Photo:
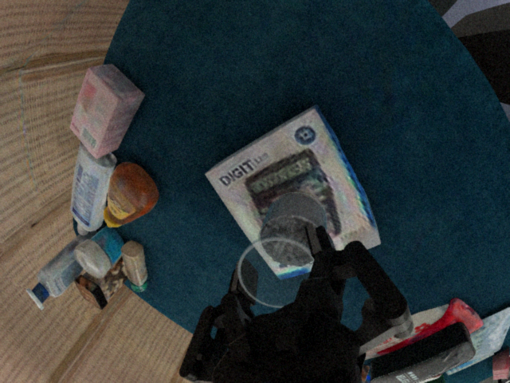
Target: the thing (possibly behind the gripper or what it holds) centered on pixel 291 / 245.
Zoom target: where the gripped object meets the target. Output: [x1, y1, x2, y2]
[220, 160, 370, 310]
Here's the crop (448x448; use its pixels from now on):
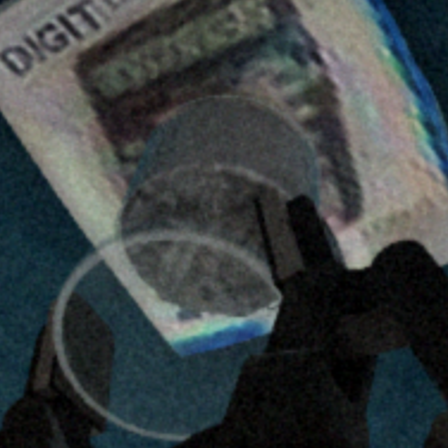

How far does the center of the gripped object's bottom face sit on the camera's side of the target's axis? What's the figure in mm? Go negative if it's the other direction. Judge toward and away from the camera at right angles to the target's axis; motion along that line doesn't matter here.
0.1

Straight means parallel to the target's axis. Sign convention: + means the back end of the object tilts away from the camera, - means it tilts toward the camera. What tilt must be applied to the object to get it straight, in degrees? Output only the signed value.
+16.5

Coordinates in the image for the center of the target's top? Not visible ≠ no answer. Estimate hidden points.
[213, 252]

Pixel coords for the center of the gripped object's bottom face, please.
[178, 330]

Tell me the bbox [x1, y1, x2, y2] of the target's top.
[113, 165, 318, 325]

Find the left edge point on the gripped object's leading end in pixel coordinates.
[61, 301]

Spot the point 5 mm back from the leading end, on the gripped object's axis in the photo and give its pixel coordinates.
[175, 341]

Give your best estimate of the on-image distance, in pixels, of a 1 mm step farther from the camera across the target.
2.7

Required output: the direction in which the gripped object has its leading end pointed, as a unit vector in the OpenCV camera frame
[0.21, -0.20, 0.96]

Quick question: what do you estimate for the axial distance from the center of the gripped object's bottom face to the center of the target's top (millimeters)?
31.7

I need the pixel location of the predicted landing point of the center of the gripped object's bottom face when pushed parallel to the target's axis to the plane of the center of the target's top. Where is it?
[199, 249]
